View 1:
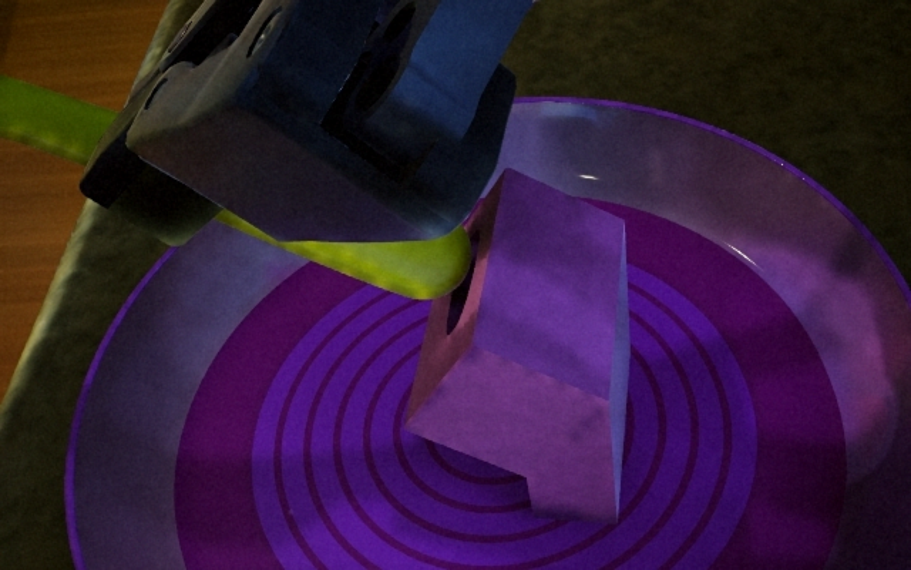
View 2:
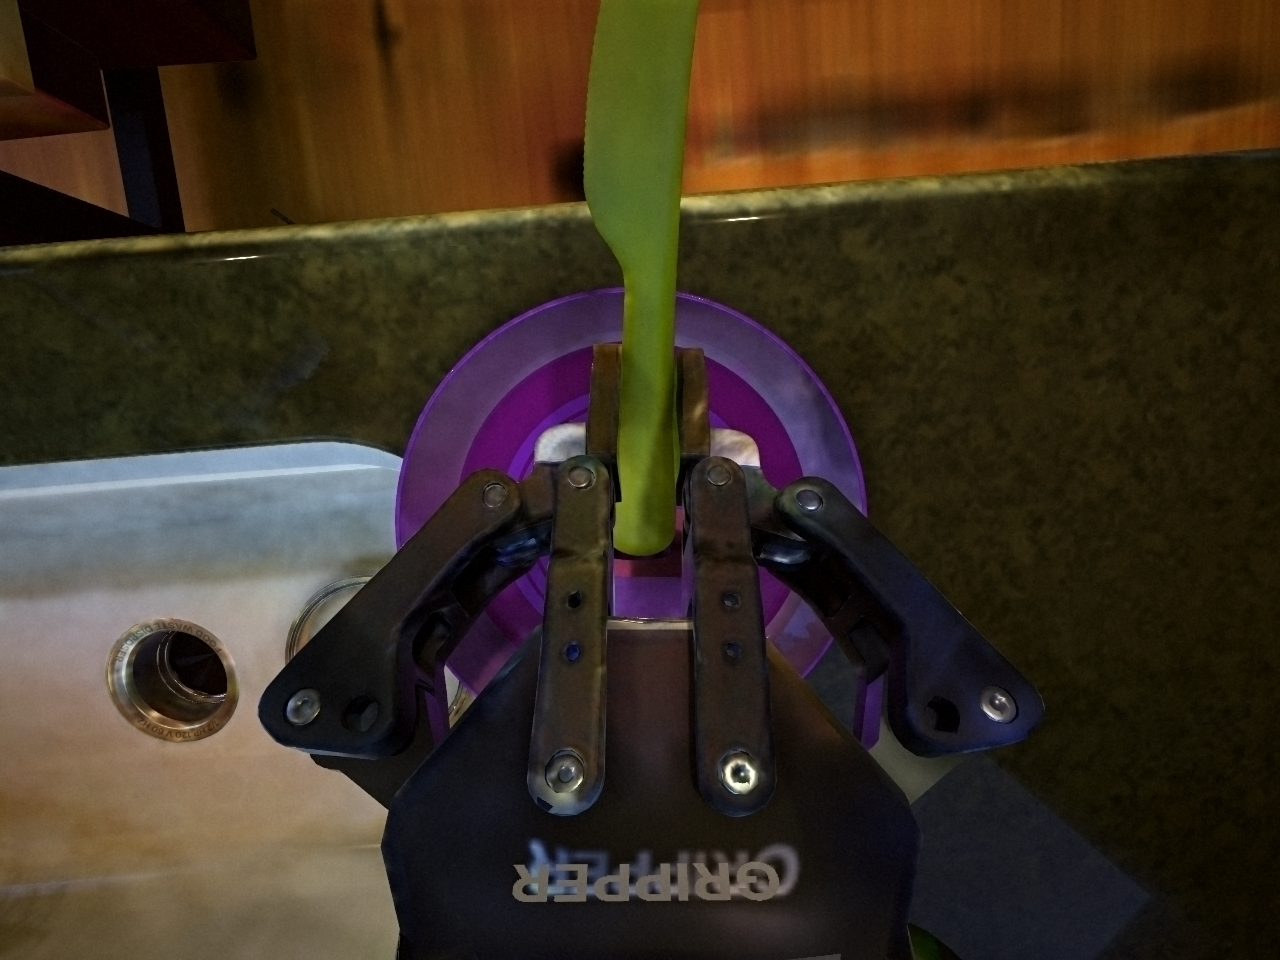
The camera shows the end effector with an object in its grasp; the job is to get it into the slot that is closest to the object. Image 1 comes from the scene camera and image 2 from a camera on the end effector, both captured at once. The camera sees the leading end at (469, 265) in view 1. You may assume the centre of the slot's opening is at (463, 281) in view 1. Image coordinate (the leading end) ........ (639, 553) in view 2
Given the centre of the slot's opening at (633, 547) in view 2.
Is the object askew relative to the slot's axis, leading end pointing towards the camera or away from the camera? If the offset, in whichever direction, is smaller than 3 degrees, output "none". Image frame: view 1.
towards
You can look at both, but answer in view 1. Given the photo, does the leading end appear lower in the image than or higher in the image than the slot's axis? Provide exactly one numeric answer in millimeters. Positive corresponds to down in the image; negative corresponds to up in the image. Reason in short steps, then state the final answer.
Leading end at (469, 265), slot at (463, 281)
Gap along the axis ≈ 0.2 mm
Pushed straight in, it lands at (470, 266)
Its miss has a component of 16.5 px up in the image
Scale that way ≈ 5.05 px/mm
Offset = 16.5 / 5.05 = 3.3 mm
Answer: -3.3
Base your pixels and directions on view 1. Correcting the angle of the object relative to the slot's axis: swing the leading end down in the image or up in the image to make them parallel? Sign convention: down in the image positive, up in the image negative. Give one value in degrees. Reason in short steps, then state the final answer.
Leading end at (469, 265)
50 mm back along its center line: (226, 181)
If it were straight, that would be at (231, 163)
The difference has a component of 18.6 px down in the image
At about 5.26 px/mm, that's 18.6 / 5.26 = 3.5 mm
Its tail end leans asin(3.5 / 50) = 4° that way, so its leading end points up in the image
Answer: 4
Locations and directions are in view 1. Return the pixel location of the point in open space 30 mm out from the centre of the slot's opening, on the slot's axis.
(323, 221)
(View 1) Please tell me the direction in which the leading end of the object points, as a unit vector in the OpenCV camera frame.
[0.94, 0.32, 0.12]
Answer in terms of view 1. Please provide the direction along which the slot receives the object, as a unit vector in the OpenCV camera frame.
[0.90, 0.38, 0.22]
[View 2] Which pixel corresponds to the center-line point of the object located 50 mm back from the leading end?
(645, 421)
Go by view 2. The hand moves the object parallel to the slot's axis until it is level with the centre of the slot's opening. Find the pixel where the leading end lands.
(639, 553)
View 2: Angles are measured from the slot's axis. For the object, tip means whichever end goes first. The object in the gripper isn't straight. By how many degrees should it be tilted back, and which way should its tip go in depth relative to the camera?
7°, tip away from the camera
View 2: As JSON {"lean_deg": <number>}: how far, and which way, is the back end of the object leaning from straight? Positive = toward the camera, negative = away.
{"lean_deg": -7}
